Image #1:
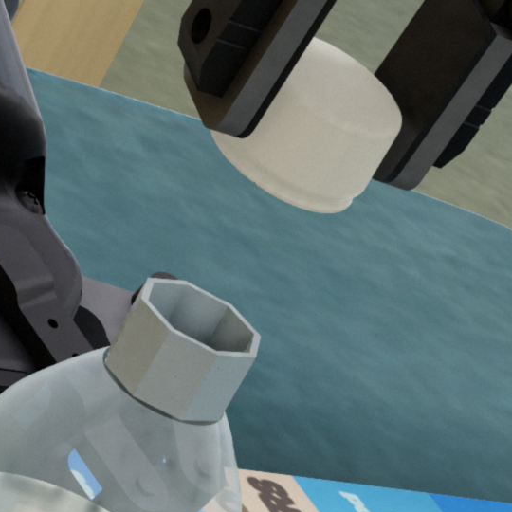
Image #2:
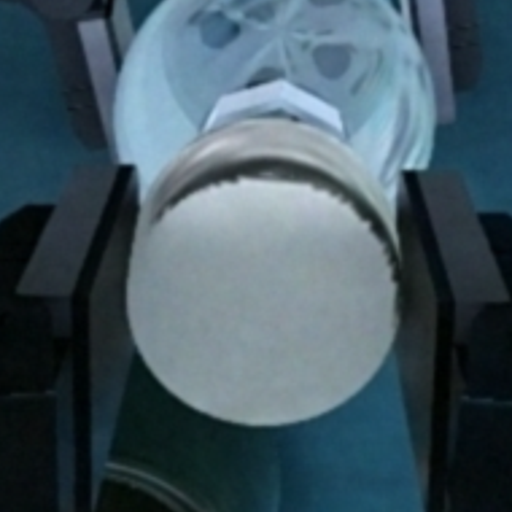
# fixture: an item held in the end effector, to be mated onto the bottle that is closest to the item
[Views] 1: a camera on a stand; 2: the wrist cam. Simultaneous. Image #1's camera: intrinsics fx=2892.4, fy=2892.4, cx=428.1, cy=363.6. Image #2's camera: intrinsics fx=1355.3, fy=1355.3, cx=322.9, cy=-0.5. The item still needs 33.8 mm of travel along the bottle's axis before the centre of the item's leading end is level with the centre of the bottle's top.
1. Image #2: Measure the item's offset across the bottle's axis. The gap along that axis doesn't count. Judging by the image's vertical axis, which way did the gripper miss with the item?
Up
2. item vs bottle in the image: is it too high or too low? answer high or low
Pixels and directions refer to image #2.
high
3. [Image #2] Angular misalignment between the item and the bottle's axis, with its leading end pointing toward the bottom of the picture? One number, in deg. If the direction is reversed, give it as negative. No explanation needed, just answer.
-6
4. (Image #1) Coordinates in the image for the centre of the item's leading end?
(280, 160)
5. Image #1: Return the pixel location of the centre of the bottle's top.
(201, 317)
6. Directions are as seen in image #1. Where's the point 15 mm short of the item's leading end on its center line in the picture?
(322, 96)
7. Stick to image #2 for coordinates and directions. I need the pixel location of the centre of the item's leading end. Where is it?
(266, 235)
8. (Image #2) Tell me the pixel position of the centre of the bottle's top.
(271, 184)
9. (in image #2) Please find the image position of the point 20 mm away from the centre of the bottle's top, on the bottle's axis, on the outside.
(269, 223)
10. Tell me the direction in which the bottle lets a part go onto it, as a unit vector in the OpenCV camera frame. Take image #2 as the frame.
[-0.02, -0.12, 0.99]
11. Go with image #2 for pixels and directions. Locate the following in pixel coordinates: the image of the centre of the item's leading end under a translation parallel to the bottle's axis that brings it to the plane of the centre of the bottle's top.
(270, 167)
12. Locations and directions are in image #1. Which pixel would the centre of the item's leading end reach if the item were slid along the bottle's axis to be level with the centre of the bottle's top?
(196, 308)
